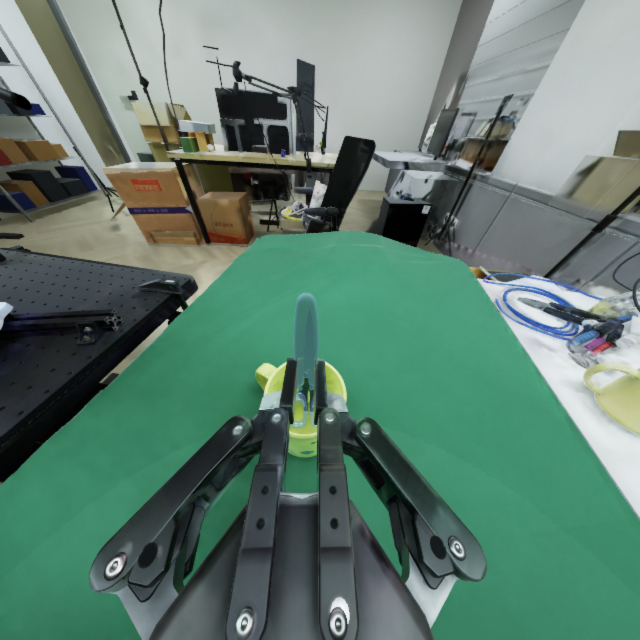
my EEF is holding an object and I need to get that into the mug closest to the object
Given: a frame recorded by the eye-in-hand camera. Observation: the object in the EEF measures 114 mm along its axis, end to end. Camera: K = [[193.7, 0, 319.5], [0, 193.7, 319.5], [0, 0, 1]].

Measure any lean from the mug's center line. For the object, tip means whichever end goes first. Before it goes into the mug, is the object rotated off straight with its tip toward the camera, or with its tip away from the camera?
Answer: It's rotated with its tip away from the camera.
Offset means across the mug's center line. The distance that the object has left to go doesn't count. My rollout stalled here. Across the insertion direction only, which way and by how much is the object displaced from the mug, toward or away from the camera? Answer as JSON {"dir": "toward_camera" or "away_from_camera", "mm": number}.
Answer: {"dir": "toward_camera", "mm": 8}
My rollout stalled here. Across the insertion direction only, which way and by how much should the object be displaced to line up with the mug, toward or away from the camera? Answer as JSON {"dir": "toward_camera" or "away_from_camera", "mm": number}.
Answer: {"dir": "away_from_camera", "mm": 8}
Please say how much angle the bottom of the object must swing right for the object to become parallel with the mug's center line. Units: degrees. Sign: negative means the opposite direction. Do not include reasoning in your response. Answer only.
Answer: 0.4
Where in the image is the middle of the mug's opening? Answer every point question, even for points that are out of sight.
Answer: (305, 391)
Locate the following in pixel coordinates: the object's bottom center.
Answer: (305, 387)
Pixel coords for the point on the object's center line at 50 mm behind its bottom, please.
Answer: (306, 360)
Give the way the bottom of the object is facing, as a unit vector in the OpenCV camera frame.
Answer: [-0.06, 0.65, 0.76]
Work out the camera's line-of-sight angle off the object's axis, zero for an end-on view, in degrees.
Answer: 21.4°
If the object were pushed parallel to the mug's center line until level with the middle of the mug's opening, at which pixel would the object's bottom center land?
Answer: (306, 399)
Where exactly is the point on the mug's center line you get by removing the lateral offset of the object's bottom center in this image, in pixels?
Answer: (305, 379)
